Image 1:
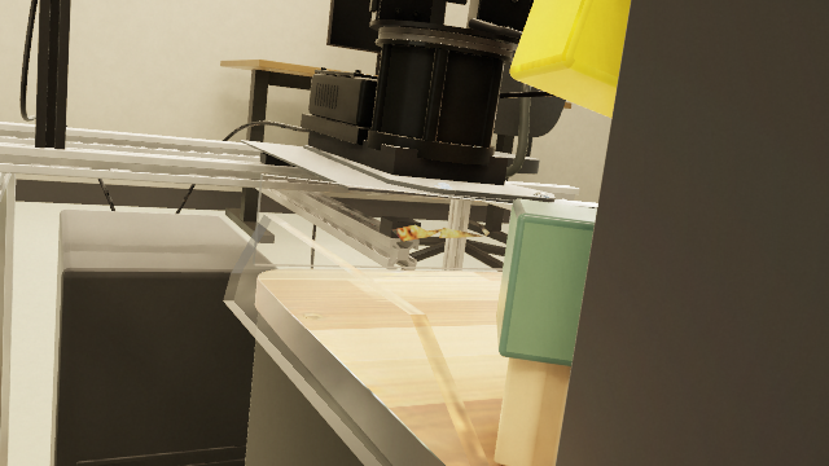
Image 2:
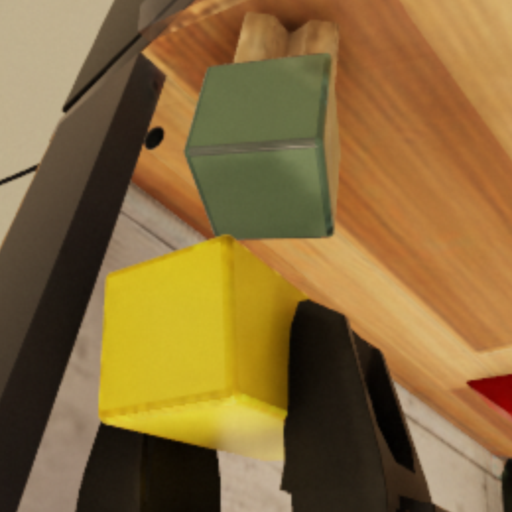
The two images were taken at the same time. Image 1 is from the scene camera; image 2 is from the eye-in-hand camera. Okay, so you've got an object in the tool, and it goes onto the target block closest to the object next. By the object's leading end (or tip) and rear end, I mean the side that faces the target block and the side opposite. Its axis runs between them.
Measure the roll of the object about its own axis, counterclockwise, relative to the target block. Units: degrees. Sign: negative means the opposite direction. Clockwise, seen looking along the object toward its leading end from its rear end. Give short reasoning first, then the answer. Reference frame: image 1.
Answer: Across its leading end, its midline runs from (530, 71) to (779, 172)
Matched to the target block, that would run from (518, 78) to (808, 171)
So it's rolled about 19° counterclockwise
So: 19
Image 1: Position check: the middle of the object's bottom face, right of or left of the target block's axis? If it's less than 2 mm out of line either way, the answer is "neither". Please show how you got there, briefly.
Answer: Leading end at (661, 124), target block at (584, 213)
Gap along the axis ≈ 20.2 mm
Pushed straight on, it lands at (644, 222)
Its miss has a component of 60.7 px right
Scale that way ≈ 4.94 px/mm
Offset = 60.7 / 4.94 = 12.3 mm
So: right
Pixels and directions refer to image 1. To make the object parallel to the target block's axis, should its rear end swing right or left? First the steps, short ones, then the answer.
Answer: Leading end at (661, 124)
10 mm back along its center line: (678, 77)
If it were straight, that would be at (670, 74)
The difference has a component of 8.7 px right
At about 5.22 px/mm, that's 8.7 / 5.22 = 1.7 mm
Its rear end leans asin(1.7 / 10) = 10° that way, so its leading end points left
So: left
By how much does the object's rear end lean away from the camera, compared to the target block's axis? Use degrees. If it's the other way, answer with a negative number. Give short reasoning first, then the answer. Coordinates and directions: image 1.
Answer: If it were straight, the object would be seen about 91° from end-on
It's seen about 101° from end-on
Its rear end leans 101 - 91 = 10° away from the camera, so its leading end points toward the camera
So: 10
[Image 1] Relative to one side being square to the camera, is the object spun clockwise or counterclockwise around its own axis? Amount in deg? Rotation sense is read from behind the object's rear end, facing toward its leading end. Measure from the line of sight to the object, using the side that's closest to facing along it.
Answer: counterclockwise, 31 deg
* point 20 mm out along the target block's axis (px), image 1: (599, 118)
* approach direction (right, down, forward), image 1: [-0.12, 0.98, 0.17]
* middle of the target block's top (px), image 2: (261, 198)
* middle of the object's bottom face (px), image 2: (247, 305)
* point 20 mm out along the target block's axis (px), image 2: (248, 272)
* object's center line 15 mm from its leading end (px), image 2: (250, 372)
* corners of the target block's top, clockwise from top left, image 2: (180, 150), (323, 141), (333, 240), (213, 242)
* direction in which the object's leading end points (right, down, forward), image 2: [-0.01, -0.91, 0.41]
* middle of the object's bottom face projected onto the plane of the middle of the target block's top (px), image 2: (259, 234)
